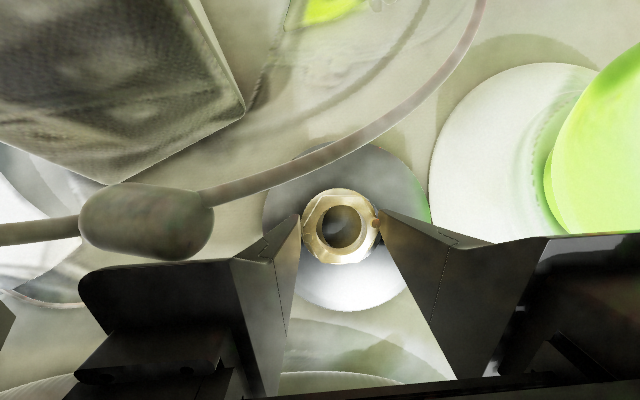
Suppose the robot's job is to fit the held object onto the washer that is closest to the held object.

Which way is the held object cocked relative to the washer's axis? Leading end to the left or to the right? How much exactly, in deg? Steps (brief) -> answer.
Leading end at (338, 225)
10 mm back along its center line: (341, 229)
If it were straight, that would be at (341, 226)
The difference has a component of 0.0 px to the right
At about 1.78 px/mm, that's 0.0 / 1.78 = 0.0 mm
Its tail end leans asin(0.0 / 10) = 0° that way
So: 0°

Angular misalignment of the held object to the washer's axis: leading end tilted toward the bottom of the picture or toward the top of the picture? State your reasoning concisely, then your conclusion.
Leading end at (338, 225)
10 mm back along its center line: (341, 229)
If it were straight, that would be at (341, 226)
The difference has a component of 3.2 px toward the bottom of the picture
At about 1.81 px/mm, that's 3.2 / 1.81 = 1.8 mm
Its tail end leans asin(1.8 / 10) = 10° that way, so its leading end points toward the top of the picture
So: up
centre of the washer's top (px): (347, 226)
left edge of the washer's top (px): (312, 227)
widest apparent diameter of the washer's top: 71 px
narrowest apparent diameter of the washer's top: 69 px
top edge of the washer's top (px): (347, 191)
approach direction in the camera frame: [-0.05, 0.08, 1.00]
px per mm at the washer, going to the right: 1.6

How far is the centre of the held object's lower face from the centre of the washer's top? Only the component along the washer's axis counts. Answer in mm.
Unclear when looking along the axis: probably 0 to 13 mm. A look from the side would help.
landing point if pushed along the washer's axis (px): (337, 225)
